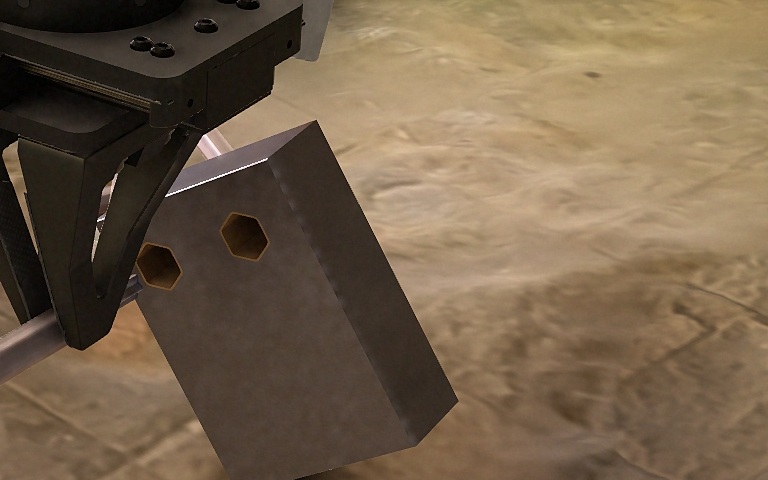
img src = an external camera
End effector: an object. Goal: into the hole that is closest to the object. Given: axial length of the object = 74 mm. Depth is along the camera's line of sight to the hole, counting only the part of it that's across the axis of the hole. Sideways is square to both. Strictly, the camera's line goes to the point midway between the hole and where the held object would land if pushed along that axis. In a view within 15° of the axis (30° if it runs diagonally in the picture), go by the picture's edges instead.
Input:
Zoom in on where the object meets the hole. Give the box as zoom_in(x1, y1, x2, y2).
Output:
zoom_in(90, 180, 240, 330)
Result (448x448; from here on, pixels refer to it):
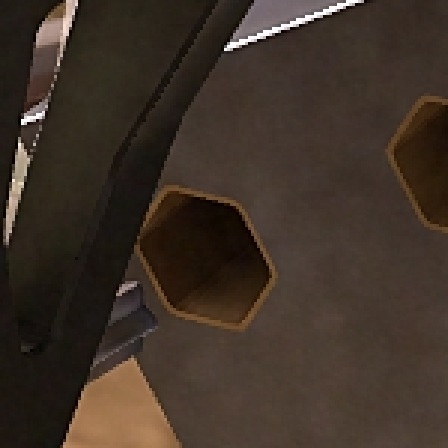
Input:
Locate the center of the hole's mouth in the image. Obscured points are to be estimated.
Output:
(204, 258)
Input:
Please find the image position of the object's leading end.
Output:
(125, 310)
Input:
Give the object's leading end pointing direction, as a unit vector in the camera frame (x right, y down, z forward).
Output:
[0.50, -0.32, 0.80]
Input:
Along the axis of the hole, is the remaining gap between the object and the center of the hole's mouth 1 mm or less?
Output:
no
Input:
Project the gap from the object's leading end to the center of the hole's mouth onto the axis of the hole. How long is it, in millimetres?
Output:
21.6 mm
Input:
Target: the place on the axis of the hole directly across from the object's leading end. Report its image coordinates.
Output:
(83, 355)
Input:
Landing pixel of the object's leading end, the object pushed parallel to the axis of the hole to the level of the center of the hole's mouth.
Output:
(245, 213)
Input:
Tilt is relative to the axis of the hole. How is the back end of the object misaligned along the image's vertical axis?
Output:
Tilted up
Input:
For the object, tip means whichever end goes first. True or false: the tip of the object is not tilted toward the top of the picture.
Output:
True
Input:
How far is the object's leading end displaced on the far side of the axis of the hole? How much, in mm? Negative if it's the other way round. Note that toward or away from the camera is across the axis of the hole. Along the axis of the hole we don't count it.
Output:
-7.7
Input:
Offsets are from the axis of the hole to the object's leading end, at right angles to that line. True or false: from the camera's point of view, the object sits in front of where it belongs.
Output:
True
